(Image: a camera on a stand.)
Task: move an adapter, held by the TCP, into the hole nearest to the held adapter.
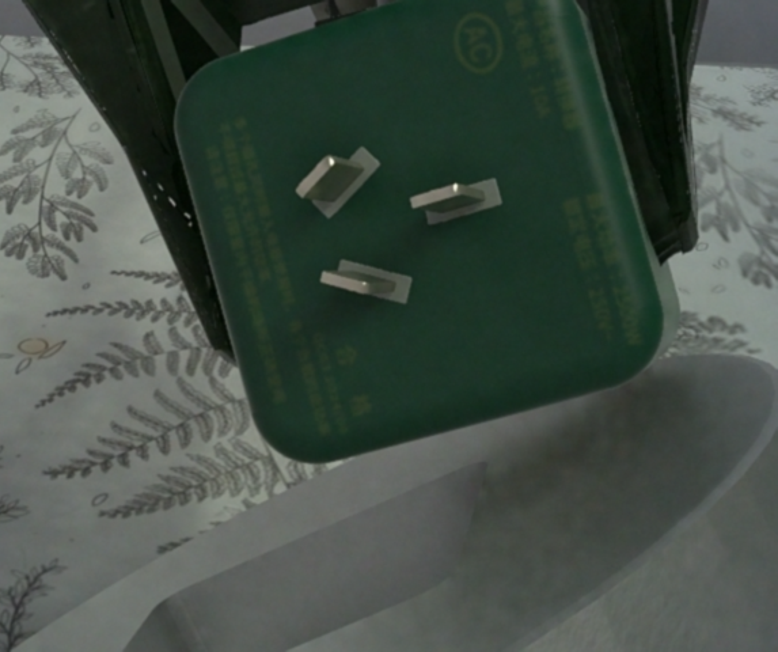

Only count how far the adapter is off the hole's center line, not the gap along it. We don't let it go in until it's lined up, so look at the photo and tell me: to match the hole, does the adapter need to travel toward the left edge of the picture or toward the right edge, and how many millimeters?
Toward the left edge, 38.2 mm
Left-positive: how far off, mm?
-38.2 mm
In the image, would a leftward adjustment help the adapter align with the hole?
Yes
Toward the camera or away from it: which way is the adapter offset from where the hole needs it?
Away
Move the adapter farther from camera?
No
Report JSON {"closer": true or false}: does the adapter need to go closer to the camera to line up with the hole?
{"closer": true}
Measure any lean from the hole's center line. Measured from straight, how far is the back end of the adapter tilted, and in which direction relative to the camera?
8°, away from the camera
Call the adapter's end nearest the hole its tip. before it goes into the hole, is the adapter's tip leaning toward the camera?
yes
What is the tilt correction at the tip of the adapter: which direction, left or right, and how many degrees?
Right, 11°
